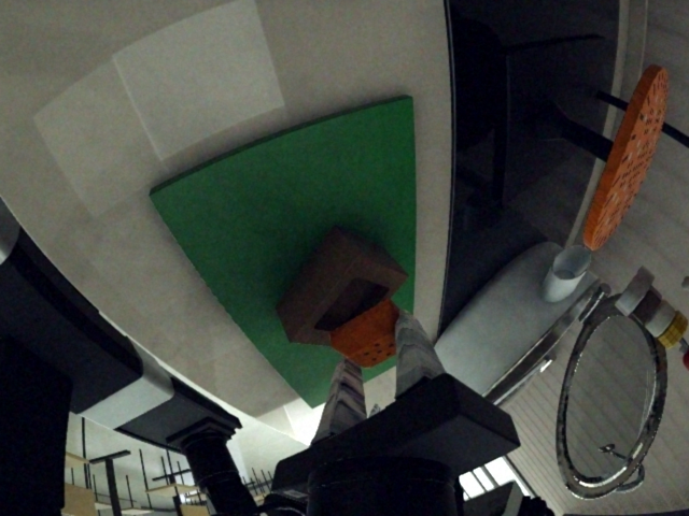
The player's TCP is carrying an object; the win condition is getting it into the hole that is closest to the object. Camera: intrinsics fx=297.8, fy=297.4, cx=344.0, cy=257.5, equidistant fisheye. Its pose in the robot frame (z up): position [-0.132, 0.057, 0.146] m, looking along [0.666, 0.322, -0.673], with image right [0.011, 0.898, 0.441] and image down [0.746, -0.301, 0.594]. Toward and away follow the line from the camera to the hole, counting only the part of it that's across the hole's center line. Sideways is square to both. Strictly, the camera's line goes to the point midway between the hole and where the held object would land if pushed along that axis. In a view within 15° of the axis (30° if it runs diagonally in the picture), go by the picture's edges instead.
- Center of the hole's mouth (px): [352, 308]
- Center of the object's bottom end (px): [371, 327]
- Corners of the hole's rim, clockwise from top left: [354, 276], [391, 288], [351, 333], [312, 328]
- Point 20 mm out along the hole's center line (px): [367, 331]
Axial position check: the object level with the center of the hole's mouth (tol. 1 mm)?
No
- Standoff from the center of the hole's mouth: 15.5 mm
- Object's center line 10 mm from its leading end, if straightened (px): [379, 339]
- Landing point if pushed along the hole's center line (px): [359, 310]
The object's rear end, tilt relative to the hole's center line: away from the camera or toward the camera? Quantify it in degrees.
8° toward
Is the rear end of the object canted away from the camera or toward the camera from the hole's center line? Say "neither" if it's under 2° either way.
Toward
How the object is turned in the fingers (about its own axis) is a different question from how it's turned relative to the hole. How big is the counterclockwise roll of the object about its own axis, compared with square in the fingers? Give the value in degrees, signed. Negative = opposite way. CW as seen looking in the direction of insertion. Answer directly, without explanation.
-15
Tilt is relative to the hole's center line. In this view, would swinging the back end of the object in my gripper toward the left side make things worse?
Yes
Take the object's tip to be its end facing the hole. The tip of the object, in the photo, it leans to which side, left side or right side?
right
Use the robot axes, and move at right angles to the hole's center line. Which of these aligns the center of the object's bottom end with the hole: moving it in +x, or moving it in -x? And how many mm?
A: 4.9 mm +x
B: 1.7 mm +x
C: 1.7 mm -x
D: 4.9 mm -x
D
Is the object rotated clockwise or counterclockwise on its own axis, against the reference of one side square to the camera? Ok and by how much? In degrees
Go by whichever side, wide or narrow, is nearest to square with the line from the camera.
19° counterclockwise
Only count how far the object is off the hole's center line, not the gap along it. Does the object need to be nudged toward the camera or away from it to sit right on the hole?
Toward it
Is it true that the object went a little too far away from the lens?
Yes
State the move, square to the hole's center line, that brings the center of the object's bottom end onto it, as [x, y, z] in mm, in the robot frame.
[-4.9, -5.4, 0.0]
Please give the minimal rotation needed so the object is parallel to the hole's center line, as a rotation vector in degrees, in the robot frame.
[-15, 3, 0]
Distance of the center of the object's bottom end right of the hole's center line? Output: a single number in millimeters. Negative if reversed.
3.3
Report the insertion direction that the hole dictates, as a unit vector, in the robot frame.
[0.00, 0.00, -1.00]
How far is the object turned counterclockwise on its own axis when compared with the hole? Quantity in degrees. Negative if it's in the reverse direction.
-17
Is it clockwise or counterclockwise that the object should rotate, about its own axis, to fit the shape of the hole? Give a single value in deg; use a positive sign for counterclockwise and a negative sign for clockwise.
17
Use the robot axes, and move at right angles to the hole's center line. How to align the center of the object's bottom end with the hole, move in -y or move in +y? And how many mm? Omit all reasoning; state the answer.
5.4 mm -y
